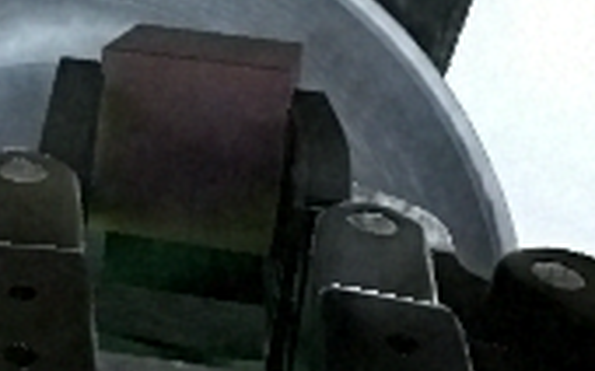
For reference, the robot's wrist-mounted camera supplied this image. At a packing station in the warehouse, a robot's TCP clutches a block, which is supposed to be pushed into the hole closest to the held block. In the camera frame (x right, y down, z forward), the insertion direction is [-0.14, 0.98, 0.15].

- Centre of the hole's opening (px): x=191, y=264
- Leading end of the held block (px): x=190, y=217
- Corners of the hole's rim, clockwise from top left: x=107, y=225, x=271, y=250, x=287, y=310, x=99, y=281
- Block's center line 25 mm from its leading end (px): x=208, y=45
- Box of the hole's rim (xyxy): [99, 225, 287, 310]
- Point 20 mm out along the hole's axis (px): x=212, y=132
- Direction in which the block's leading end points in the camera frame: [-0.09, 0.98, 0.15]
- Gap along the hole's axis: 7.7 mm
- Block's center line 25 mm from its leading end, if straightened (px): x=217, y=46
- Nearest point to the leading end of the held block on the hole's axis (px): x=199, y=214
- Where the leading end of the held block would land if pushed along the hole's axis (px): x=182, y=268

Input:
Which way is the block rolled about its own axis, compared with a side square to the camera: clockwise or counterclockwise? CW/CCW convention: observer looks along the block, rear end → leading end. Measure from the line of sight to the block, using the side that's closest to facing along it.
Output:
Clockwise

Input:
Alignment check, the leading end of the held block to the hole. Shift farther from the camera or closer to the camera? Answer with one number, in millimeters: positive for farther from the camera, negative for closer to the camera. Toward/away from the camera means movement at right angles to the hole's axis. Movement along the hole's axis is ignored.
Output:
2.1

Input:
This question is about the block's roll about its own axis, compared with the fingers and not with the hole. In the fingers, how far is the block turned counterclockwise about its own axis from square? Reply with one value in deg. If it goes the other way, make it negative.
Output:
-9.6

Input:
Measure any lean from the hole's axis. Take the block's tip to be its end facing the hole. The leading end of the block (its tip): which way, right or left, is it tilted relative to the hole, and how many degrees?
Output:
Right, 2.9°

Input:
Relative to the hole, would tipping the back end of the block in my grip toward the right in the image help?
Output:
Yes

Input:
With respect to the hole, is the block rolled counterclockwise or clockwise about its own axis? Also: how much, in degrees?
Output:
Clockwise, 9.8°
